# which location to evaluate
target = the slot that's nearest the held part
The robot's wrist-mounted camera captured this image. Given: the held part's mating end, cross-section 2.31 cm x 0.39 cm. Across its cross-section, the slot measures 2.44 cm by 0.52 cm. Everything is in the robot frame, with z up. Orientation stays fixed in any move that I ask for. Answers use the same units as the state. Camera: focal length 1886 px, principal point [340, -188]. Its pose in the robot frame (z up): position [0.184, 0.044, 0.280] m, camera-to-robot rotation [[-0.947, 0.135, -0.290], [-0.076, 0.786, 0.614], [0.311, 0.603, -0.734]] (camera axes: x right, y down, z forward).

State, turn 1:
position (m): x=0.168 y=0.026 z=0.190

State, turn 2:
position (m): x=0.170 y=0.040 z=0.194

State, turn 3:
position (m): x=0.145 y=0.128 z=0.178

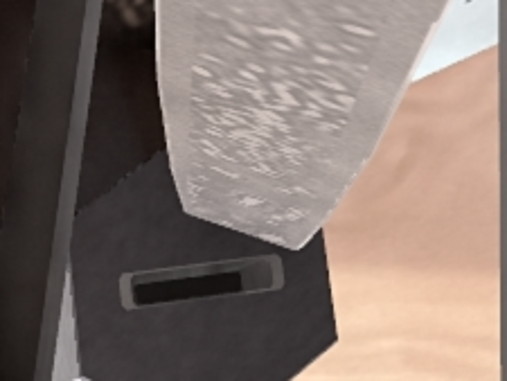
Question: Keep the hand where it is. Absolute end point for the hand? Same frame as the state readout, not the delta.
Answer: x=0.145 y=0.128 z=0.178
